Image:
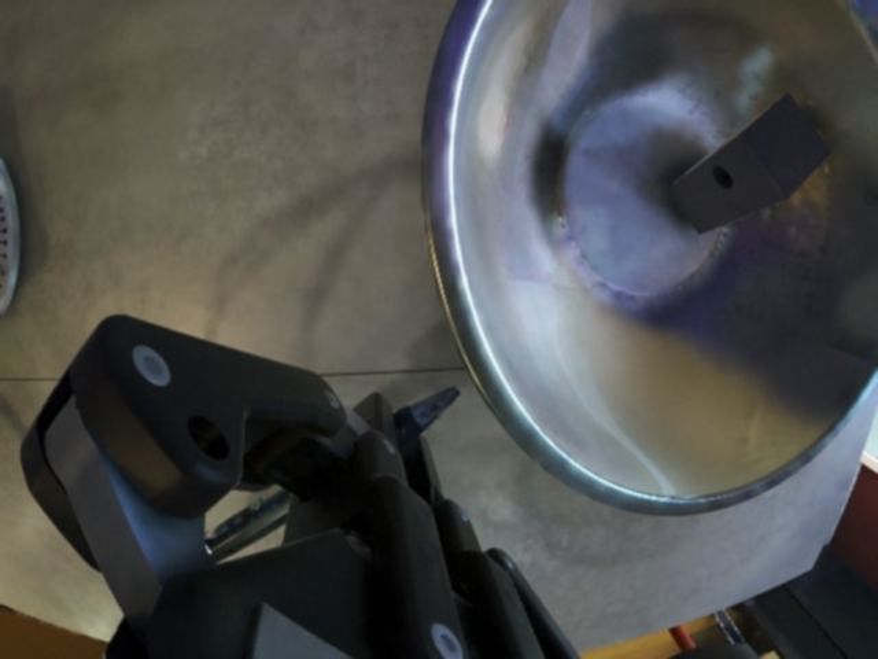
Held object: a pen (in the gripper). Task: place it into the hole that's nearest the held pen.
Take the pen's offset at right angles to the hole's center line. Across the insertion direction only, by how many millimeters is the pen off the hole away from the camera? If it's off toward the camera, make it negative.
-4.0 mm

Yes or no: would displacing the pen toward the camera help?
No

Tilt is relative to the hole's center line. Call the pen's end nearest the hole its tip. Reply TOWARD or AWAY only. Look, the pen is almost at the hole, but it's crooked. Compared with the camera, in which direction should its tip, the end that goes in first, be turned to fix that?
AWAY

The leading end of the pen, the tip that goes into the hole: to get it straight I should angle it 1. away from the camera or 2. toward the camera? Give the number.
1
